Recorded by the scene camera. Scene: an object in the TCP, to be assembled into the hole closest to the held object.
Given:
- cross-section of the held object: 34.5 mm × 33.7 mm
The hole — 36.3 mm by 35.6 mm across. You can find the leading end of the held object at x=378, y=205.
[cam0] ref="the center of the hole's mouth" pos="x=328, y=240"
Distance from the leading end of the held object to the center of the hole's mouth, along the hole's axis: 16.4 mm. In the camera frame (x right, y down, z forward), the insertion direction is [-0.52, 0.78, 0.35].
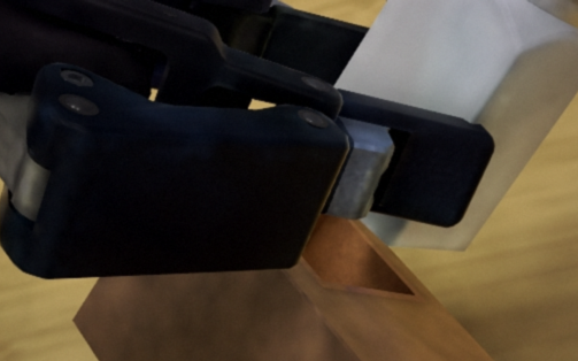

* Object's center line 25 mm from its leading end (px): x=437, y=116
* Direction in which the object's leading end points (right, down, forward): [-0.50, 0.79, 0.35]
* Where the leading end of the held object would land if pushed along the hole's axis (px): x=339, y=259
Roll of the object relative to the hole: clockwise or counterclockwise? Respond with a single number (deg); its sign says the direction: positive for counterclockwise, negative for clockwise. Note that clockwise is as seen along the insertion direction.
+6
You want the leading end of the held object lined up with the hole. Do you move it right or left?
Left
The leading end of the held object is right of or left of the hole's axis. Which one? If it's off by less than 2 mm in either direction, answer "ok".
Right
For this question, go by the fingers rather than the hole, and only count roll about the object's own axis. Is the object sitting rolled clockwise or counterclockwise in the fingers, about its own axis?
Counterclockwise
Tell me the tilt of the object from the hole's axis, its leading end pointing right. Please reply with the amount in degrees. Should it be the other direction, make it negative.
+2
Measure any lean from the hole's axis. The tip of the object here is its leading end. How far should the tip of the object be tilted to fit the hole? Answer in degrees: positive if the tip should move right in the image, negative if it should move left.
-2°
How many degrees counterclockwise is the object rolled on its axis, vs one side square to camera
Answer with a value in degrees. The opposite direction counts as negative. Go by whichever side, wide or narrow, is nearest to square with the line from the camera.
-29
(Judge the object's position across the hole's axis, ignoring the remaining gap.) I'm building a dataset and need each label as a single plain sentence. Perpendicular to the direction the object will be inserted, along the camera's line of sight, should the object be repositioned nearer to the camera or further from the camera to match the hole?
It should be repositioned further from the camera.
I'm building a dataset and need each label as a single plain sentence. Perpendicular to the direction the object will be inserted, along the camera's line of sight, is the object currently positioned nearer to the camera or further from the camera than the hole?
It is positioned nearer to the camera.
